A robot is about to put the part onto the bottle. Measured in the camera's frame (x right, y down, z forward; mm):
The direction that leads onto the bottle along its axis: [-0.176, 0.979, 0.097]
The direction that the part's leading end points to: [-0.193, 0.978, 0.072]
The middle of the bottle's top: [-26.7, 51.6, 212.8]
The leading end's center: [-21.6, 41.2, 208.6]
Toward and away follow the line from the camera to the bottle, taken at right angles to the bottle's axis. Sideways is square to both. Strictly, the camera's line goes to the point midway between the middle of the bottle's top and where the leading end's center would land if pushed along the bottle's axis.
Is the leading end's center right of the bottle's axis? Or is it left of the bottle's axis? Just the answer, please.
Right
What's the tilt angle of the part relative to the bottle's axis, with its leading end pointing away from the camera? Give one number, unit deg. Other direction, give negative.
-1
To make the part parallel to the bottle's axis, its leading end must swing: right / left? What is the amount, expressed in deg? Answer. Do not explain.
Right, 1 degree
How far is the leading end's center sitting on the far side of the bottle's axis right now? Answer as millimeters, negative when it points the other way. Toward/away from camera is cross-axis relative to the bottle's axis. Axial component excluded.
-3
